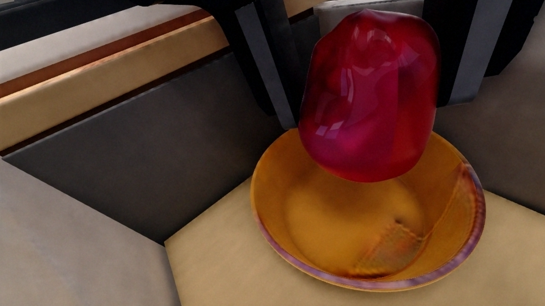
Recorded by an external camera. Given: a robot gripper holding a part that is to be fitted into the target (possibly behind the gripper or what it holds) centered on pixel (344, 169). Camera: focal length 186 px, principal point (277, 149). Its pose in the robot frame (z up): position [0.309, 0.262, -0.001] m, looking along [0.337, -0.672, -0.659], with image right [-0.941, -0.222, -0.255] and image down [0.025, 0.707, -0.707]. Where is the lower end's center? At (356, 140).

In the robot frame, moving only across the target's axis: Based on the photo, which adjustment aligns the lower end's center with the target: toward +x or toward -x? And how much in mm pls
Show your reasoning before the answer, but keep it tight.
Move to the right ≈ -4.7 mm, along [-1.00, 0.04, 0.00]
Move further from the camera ≈ -6.5 mm, along [-0.04, -1.00, 0.00]
x: -4.7 × -1.0 + -6.5 × -0.04 = 5.0 mm
Final answer: +x, 5.0 mm

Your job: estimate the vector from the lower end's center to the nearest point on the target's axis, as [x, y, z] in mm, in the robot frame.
[5.0, 6.3, 0.0]

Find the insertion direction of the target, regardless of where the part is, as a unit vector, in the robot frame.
[0.00, 0.00, -1.00]

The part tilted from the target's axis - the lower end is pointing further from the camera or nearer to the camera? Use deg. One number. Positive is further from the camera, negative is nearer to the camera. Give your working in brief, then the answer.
If it were straight, the part would be seen about 47° from end-on
It's seen about 51° from end-on
Its upper end leans 51 - 47 = 4° further from the camera, so its lower end points nearer to the camera
Final answer: -4

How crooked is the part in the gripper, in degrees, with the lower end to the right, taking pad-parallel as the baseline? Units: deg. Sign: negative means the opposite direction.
-8

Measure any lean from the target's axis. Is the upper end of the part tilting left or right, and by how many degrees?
Right, 3 degrees

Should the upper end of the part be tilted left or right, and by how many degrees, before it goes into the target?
Left, 3 degrees

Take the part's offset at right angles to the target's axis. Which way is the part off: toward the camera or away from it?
Away from the camera, 6.5 mm.

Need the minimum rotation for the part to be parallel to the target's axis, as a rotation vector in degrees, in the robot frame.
[-4, 3, 0]
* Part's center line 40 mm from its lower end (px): (369, 19)
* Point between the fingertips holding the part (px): (358, 88)
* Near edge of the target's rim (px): (340, 280)
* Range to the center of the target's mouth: 8.3 cm
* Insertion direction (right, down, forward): [0.26, 0.71, 0.66]
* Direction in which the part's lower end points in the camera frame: [0.19, 0.75, 0.63]

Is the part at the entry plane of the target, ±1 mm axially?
No
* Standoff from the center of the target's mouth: 9.9 mm
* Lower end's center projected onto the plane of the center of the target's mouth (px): (356, 157)
